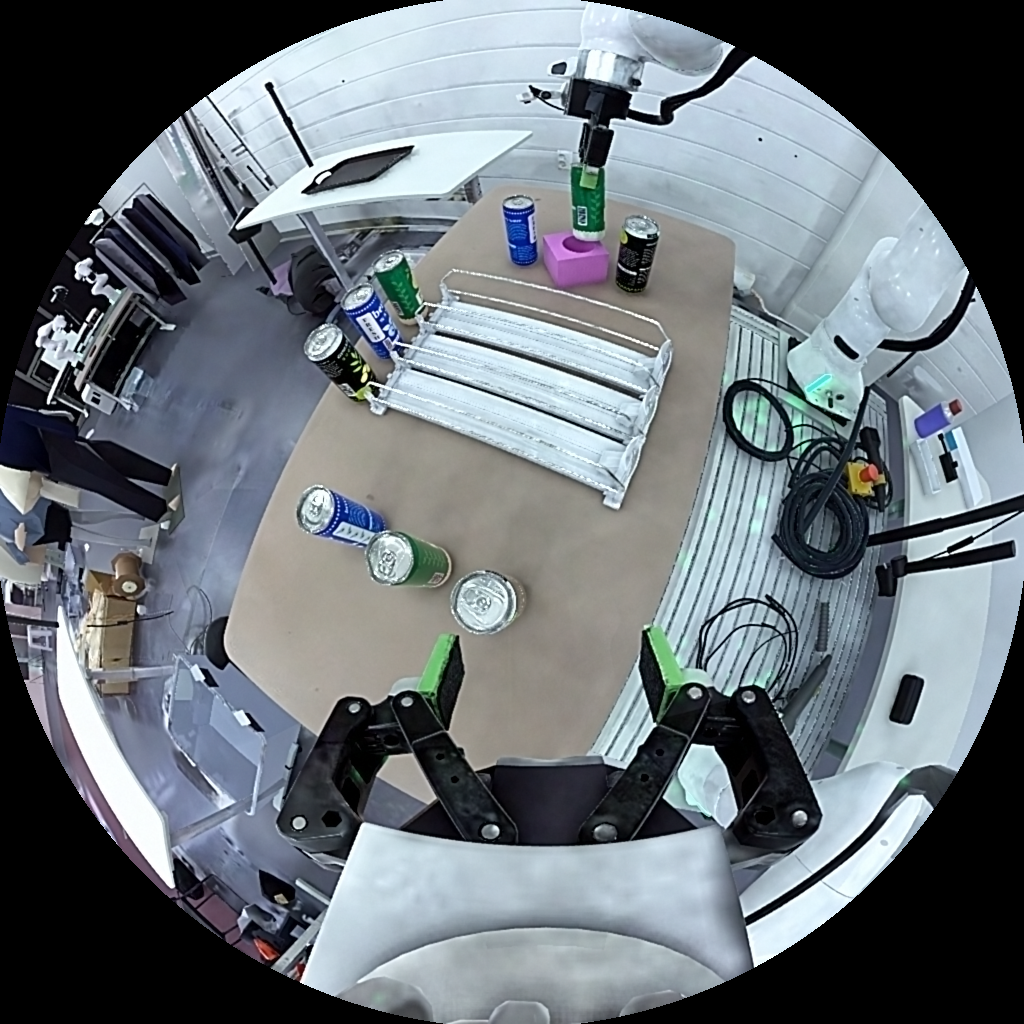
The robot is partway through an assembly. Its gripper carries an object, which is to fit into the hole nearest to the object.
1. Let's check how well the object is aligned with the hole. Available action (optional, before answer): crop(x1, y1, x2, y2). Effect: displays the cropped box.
crop(540, 170, 640, 270)
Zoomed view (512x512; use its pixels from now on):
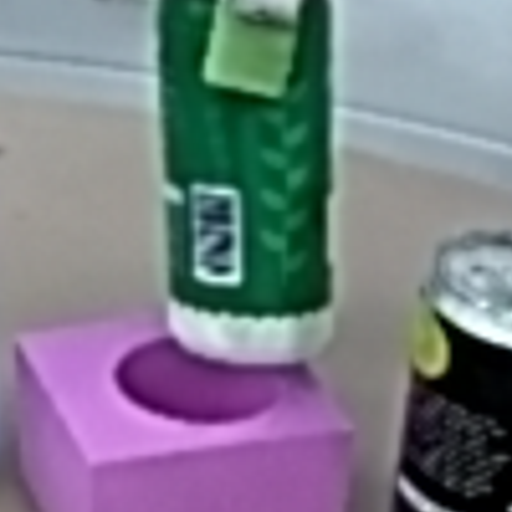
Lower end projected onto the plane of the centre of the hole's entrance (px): [249, 369]
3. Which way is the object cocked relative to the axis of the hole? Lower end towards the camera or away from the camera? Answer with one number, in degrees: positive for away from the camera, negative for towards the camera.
-13
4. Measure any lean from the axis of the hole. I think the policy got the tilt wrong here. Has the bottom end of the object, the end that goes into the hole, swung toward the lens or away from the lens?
toward
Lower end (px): [251, 341]
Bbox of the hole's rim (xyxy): [114, 335, 283, 424]
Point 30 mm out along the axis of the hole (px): [201, 306]
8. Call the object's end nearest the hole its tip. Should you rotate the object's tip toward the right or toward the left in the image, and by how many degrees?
Toward the left, 3°
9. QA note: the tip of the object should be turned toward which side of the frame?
Left
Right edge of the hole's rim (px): [284, 386]
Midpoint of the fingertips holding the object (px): [228, 79]
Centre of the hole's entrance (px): [199, 378]
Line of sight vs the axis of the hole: 55 degrees
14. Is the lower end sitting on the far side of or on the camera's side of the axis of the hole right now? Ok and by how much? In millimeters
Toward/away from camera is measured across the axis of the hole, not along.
Unclear from this view: probably between 6.0 mm to the far side and 20.0 mm to the far side. I'd look again from closer, or from another side.
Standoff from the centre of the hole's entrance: 12.0 mm
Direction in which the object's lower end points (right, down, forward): [0.12, 0.44, 0.89]
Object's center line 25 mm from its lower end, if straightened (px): [254, 281]
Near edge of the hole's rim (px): [196, 423]
